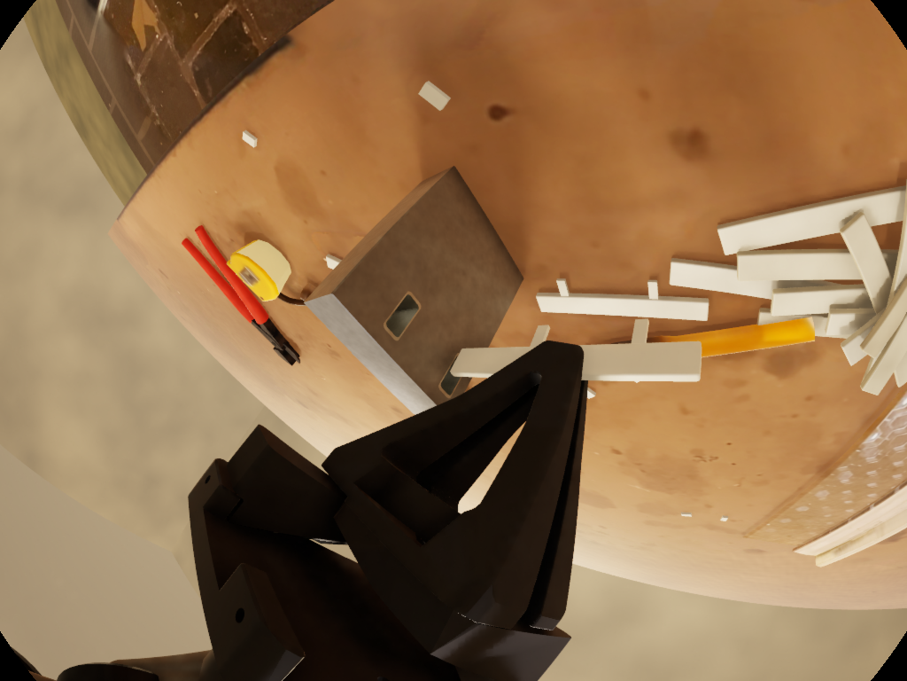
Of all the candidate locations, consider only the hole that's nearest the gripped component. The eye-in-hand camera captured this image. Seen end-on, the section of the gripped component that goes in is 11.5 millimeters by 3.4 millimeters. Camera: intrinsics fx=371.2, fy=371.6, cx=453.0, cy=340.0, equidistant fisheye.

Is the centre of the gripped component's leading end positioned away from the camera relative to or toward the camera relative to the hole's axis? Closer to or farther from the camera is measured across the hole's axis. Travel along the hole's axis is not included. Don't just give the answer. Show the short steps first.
Leading end at (457, 362), hole at (453, 375)
Gap along the axis ≈ 3.4 mm
Pushed straight in, it lands at (451, 362)
Its miss has a component of 2.9 px toward the camera
Scale that way ≈ 1.8 px/mm
Offset = 2.9 / 1.8 = 1.6 mm
So: Toward
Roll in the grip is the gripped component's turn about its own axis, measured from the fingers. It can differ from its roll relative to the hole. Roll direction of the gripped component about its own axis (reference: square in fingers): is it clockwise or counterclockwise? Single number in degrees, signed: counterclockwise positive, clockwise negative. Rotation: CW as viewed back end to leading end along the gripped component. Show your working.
Across its leading end, its midline runs from (451, 374) to (463, 350)
Square in the fingers, that would run from (450, 374) to (464, 350)
So it's rolled about 2° counterclockwise
So: 2
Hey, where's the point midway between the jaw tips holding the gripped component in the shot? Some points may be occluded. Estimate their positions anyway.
(568, 349)
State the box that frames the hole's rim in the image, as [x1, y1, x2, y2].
[439, 354, 466, 396]
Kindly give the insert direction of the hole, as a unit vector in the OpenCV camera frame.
[-0.72, 0.04, 0.69]
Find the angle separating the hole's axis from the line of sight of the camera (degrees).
46 deg
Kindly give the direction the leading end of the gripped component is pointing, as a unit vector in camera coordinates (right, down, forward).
[-0.74, 0.03, 0.67]
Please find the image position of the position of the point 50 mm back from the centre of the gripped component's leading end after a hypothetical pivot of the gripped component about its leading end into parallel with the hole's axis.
(580, 361)
